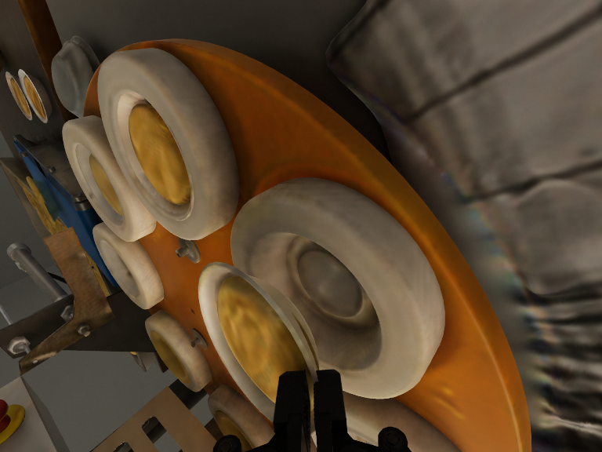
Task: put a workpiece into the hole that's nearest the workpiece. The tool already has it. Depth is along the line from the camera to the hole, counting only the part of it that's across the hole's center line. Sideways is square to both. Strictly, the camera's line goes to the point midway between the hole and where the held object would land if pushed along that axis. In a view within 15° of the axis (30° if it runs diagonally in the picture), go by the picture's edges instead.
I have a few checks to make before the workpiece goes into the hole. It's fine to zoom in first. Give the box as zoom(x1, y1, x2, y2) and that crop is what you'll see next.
zoom(160, 120, 440, 400)
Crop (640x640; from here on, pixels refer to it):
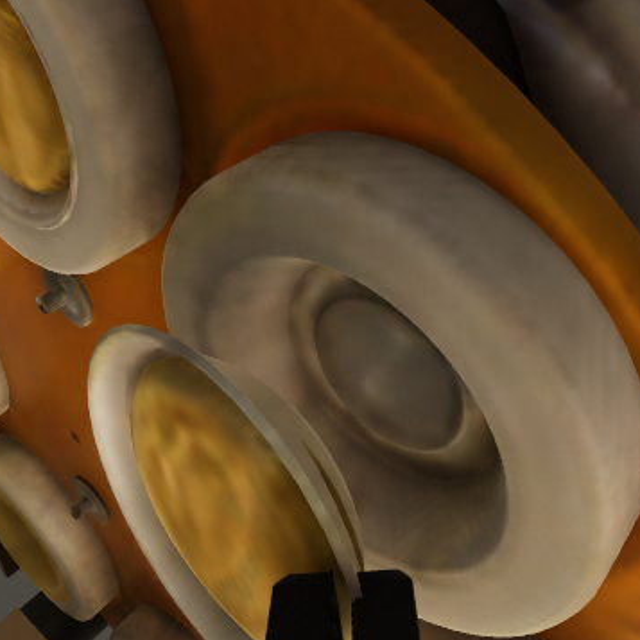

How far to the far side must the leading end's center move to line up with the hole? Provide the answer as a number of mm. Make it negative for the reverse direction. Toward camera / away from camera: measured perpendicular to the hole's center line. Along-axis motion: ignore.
-6.2
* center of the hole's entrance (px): [341, 421]
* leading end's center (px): [268, 478]
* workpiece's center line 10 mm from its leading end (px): [226, 509]
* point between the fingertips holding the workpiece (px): [347, 571]
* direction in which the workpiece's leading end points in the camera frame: [0.69, -0.35, 0.63]
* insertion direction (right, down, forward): [0.64, -0.43, 0.63]
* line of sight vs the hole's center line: 58°
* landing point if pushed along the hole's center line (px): [324, 427]
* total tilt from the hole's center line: 5°
